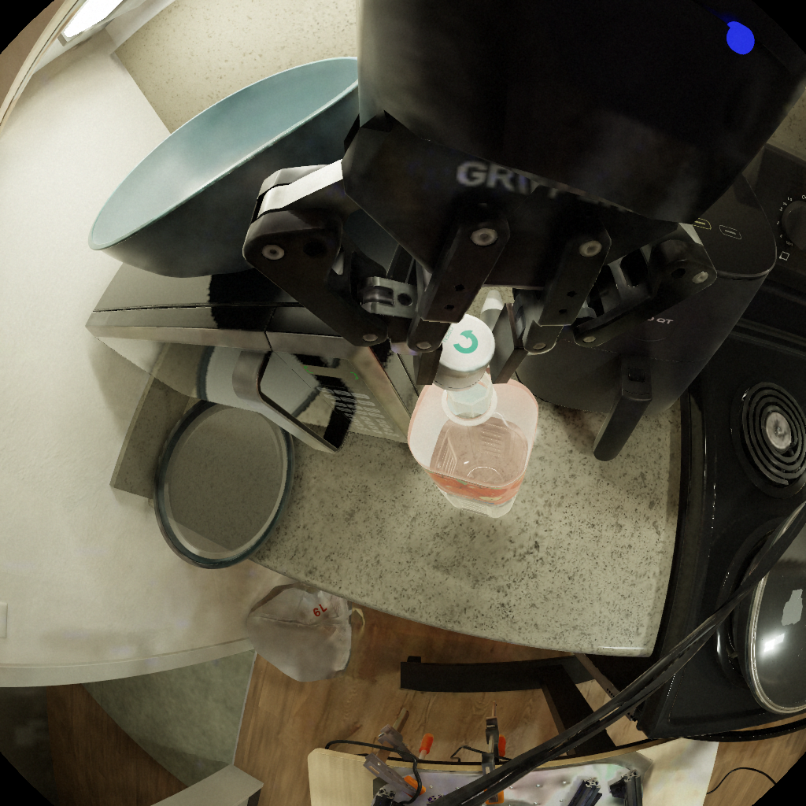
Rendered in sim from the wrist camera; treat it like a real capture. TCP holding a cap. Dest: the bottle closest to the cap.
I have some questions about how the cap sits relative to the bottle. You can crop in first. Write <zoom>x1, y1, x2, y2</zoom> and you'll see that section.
<zoom>390, 330, 510, 450</zoom>
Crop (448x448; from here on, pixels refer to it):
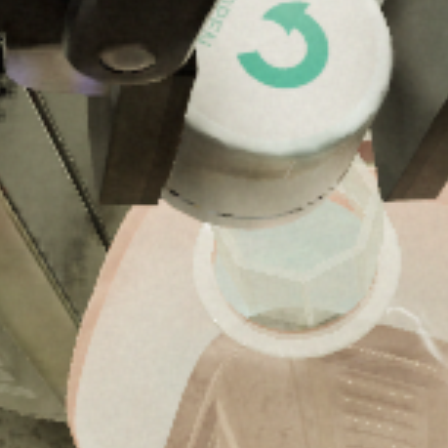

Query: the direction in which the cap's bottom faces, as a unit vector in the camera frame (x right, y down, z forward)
[-0.02, 0.32, 0.95]

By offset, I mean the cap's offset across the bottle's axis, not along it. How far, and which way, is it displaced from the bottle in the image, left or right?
5.4 mm left

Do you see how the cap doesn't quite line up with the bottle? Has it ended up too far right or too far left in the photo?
It's ended up too far left.

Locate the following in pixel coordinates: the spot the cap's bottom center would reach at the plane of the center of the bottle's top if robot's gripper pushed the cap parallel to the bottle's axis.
(254, 191)

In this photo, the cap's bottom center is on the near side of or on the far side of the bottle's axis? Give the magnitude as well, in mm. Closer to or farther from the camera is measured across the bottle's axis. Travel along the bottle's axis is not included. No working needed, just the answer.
2.8 mm to the far side

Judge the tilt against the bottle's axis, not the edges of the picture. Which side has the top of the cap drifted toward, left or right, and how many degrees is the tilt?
Right, 14°

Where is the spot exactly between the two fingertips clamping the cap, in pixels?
(260, 131)

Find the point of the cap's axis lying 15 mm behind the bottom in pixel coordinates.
(258, 71)

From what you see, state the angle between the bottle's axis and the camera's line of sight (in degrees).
26

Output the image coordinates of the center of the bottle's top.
(295, 201)

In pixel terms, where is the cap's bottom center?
(239, 123)

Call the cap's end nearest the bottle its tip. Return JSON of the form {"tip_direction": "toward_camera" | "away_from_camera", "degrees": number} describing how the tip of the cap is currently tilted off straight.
{"tip_direction": "away_from_camera", "degrees": 7}

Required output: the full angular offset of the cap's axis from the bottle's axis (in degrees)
16
